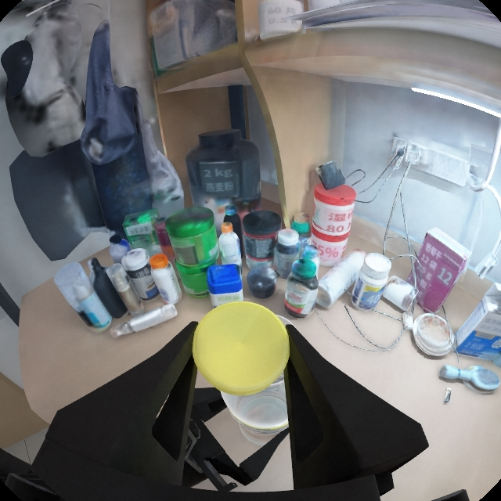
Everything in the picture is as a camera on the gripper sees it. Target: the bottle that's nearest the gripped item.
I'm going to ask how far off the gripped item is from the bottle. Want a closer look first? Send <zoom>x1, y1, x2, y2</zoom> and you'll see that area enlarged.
<zoom>130, 250, 340, 460</zoom>
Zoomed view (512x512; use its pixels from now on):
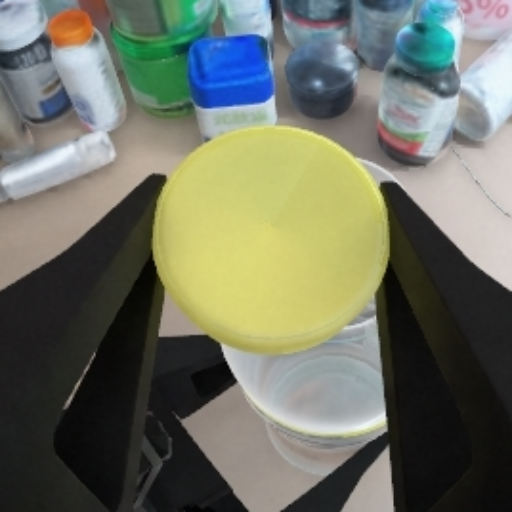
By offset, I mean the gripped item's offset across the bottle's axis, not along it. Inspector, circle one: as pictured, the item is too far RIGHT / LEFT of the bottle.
Left
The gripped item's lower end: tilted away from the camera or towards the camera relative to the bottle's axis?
away
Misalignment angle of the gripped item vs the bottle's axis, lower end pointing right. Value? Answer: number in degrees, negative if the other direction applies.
-5
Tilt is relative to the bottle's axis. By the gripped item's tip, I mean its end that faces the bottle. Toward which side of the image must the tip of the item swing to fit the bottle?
Right
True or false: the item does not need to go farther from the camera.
False
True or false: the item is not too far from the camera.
True
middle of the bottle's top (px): (333, 217)
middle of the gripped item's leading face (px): (270, 252)
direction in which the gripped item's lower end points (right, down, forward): [-0.04, 0.64, 0.77]
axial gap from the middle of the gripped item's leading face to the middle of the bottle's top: 11.1 mm
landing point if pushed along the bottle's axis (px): (275, 276)
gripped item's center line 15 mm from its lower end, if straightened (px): (262, 213)
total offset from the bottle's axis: 19.5 mm
